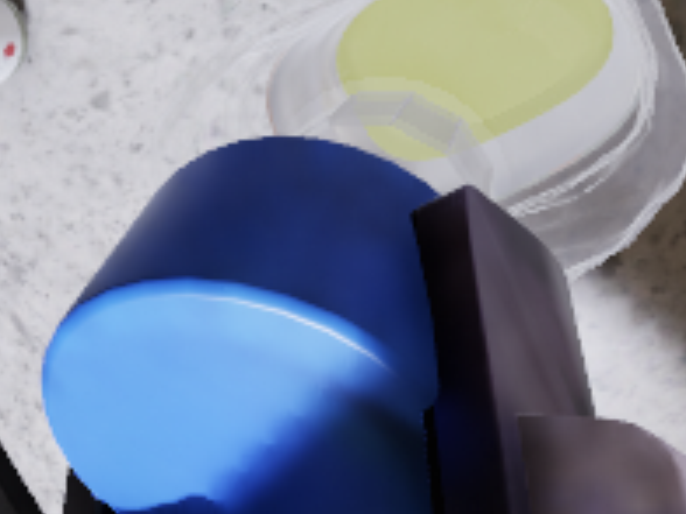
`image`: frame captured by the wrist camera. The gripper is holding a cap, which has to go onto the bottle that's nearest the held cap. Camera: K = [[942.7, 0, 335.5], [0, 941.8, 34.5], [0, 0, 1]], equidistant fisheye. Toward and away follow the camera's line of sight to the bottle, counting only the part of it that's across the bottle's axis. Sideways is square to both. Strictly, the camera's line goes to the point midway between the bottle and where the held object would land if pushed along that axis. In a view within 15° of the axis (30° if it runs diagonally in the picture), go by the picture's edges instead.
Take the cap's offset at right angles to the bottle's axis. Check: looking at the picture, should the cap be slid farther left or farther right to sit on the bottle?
Farther right
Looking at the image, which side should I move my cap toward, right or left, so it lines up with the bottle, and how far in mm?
Right, 2.0 mm
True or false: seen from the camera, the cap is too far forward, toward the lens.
True
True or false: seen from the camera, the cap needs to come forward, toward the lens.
False
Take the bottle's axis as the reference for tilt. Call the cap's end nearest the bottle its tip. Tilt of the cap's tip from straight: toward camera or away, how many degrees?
Toward, 16°
